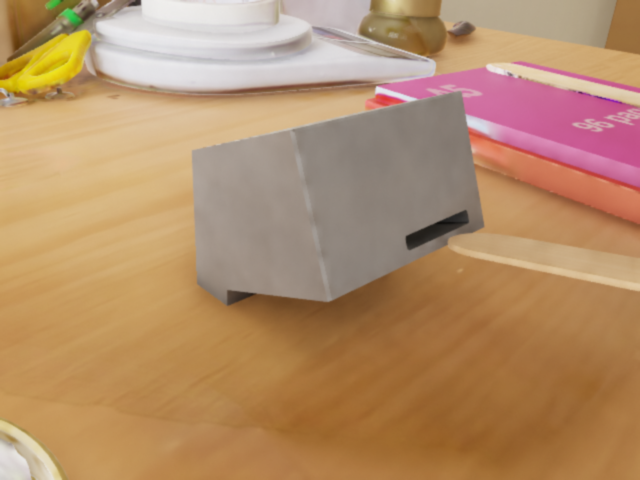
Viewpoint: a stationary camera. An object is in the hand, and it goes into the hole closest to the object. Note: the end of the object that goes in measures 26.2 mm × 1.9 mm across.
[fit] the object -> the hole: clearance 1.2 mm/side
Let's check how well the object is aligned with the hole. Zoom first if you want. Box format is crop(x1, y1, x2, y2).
crop(310, 100, 640, 430)
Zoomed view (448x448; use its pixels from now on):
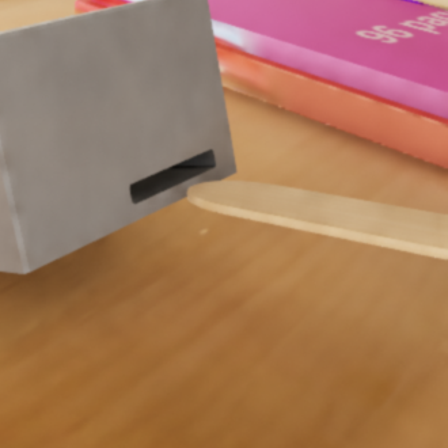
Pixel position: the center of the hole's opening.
(174, 175)
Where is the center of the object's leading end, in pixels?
(194, 187)
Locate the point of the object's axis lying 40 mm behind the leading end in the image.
(398, 226)
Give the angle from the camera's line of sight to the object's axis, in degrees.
64°
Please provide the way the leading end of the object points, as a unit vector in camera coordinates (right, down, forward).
[-0.78, -0.17, 0.61]
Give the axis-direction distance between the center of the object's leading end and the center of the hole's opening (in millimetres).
3.0 mm
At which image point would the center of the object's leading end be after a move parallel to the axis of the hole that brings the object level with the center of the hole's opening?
(183, 187)
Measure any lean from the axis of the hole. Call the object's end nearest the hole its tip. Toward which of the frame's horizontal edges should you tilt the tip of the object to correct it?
Toward the bottom edge
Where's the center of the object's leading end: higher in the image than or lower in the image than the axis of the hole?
Lower
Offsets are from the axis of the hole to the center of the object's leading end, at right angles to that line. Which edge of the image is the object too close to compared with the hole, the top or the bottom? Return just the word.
bottom
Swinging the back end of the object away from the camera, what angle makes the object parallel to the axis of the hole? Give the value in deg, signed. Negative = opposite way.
-11
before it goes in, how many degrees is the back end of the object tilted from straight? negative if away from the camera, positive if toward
-11°
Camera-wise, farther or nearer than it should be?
Farther
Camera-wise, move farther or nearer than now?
Nearer
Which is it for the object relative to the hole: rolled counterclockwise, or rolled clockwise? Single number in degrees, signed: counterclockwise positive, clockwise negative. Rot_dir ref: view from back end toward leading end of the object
-9
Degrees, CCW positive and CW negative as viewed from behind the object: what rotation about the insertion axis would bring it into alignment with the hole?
9°
